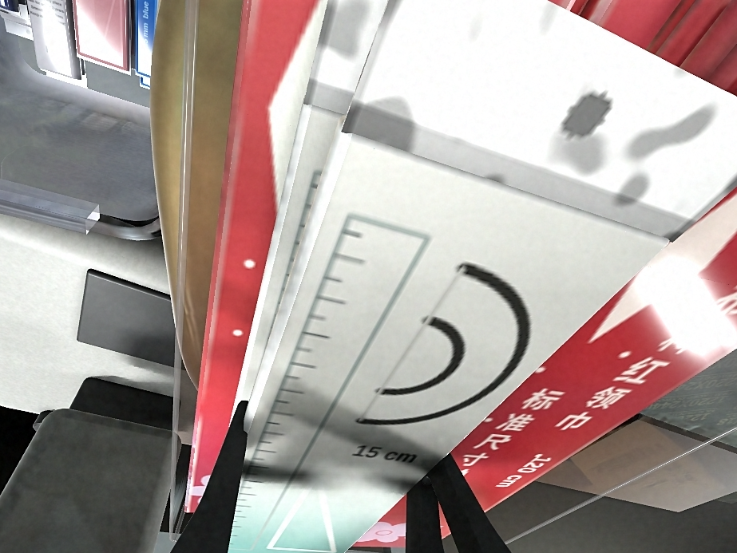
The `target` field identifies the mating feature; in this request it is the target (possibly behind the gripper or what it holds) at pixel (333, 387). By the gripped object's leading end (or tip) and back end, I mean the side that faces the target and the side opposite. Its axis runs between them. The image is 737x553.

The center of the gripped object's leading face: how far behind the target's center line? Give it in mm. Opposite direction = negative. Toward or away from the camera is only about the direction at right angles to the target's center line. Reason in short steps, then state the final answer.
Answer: Leading end at (335, 440), target at (333, 387)
Gap along the axis ≈ 15.5 mm
Pushed straight on, it lands at (333, 400)
Its miss has a component of 13.0 px away from the viewer
Scale that way ≈ 1.59 px/mm
Offset = 13.0 / 1.59 = 8.2 mm
So: +8.2
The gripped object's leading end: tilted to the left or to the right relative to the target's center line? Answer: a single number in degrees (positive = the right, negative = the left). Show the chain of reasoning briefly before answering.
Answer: Leading end at (335, 440)
10 mm back along its center line: (337, 470)
If it were straight, that would be at (336, 470)
The difference has a component of 0.4 px to the right
At about 3.19 px/mm, that's 0.4 / 3.19 = 0.1 mm
Its back end leans asin(0.1 / 10) = 1° that way, so its leading end points to the left
So: -1
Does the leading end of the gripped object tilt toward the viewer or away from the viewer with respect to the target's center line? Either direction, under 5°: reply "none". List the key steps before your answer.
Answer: If it were straight, the gripped object would be seen about 63° from end-on
It's seen about 61° from end-on
Its back end leans 63 - 61 = 2° toward the viewer, so its leading end points away from the viewer
So: none
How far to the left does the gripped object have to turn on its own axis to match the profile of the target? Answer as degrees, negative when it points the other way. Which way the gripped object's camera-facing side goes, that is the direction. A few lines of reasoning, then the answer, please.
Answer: Across its leading end, its midline runs from (239, 427) to (420, 452)
Matched to the target, that would run from (239, 429) to (422, 450)
So it's rolled about 2° to the right
So: +2
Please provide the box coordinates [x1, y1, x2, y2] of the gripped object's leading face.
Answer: [205, 110, 645, 543]
